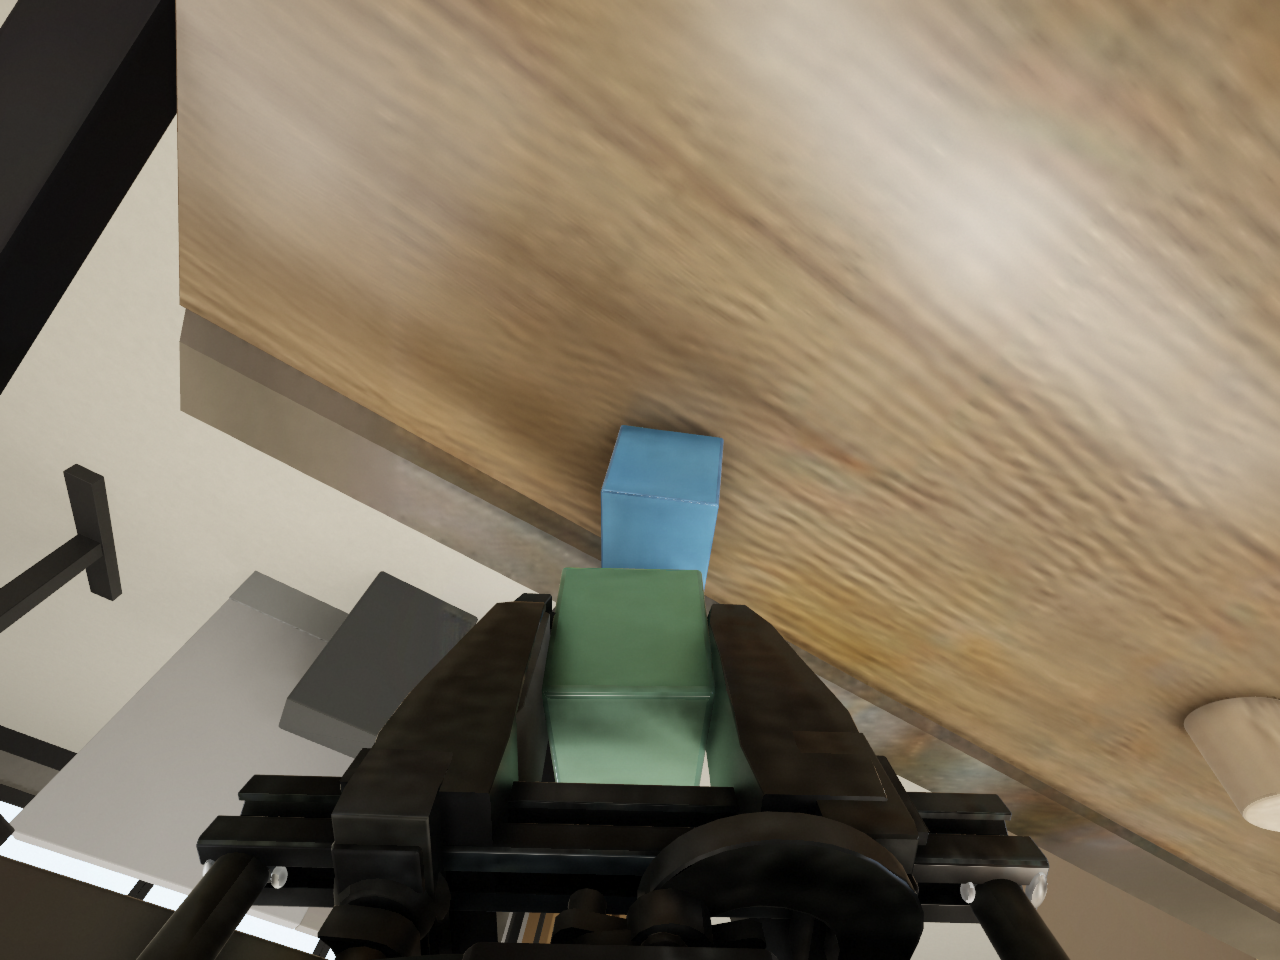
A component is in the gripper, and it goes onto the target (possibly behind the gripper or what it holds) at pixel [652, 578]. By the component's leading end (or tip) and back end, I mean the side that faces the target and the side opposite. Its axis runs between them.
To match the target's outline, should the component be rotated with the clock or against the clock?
with

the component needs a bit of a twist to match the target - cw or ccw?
cw

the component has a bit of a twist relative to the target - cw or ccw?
ccw

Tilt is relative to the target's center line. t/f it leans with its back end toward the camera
true

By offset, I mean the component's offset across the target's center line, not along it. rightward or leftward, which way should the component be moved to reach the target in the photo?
rightward

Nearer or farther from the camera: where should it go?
nearer

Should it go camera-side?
Yes.

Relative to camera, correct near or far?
Near

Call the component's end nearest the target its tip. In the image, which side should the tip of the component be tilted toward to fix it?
Right
